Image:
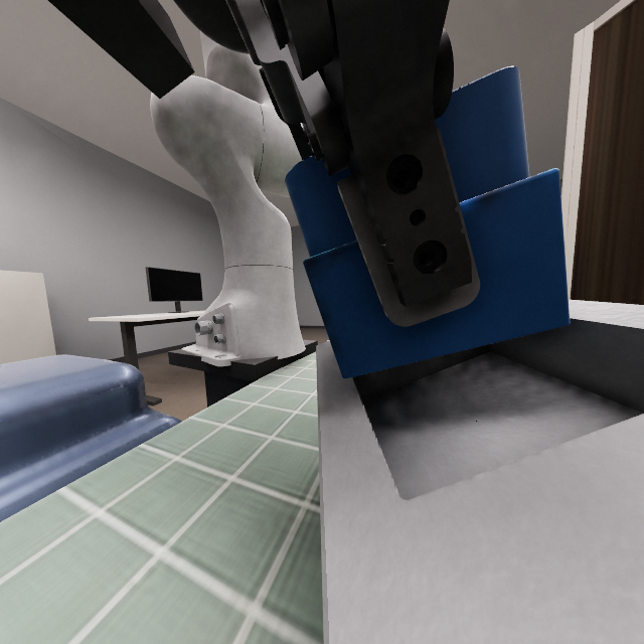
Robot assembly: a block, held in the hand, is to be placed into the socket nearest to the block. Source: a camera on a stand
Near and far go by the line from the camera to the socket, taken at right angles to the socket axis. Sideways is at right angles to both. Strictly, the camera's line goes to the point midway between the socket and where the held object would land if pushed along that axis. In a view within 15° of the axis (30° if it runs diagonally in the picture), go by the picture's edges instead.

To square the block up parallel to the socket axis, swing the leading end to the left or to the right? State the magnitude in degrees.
Right, 4°

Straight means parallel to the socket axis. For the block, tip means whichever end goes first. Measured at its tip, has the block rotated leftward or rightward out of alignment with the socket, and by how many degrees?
Leftward, 4°

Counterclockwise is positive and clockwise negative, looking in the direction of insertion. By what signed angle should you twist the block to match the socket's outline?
+9°

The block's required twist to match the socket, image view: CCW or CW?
CCW

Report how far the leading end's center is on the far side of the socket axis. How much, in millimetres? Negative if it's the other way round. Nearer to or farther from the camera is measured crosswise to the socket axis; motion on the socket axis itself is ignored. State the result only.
26.6

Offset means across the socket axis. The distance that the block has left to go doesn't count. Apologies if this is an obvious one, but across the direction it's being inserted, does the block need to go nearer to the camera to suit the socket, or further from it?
nearer

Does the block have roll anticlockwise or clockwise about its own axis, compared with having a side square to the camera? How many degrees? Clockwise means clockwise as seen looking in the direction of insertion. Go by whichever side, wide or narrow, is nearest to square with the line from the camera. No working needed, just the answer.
Anticlockwise, 12°
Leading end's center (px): (413, 325)
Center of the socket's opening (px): (457, 356)
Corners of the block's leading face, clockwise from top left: (344, 325), (455, 292), (573, 324), (342, 380)
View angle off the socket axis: 61°
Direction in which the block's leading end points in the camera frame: [0.32, 0.92, 0.22]
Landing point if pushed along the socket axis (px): (416, 332)
